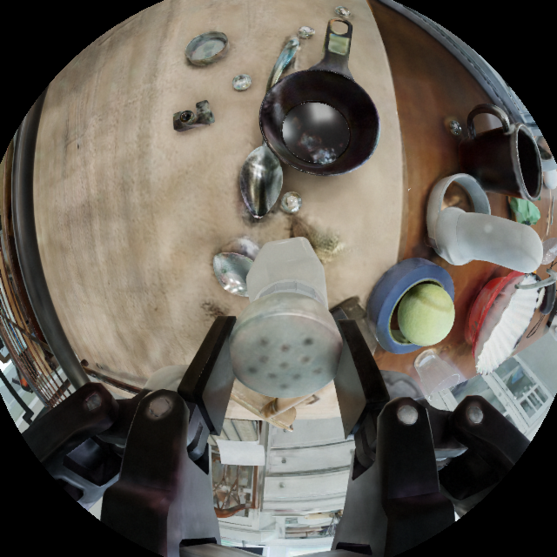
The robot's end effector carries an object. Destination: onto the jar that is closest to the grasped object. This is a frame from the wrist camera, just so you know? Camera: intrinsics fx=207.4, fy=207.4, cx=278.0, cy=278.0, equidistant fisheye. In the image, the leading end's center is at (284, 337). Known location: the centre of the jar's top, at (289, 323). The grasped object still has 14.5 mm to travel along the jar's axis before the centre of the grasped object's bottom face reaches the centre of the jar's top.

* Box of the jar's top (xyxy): [252, 288, 327, 351]
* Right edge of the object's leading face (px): (335, 335)
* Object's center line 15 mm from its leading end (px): (284, 362)
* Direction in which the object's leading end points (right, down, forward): [0.03, -0.31, 0.95]
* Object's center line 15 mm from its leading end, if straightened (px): (284, 363)
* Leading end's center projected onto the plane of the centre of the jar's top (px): (285, 318)

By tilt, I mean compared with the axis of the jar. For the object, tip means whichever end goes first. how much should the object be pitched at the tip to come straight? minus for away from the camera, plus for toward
+3°

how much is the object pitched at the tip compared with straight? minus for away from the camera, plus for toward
-3°

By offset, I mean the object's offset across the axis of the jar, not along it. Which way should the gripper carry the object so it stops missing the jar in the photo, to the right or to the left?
It should carry it to the right.

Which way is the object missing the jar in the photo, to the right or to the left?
It's missing it to the left.

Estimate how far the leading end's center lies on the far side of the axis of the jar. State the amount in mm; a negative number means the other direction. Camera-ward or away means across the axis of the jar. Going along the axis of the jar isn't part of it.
-2.8

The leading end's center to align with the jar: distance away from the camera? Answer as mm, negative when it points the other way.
2.8
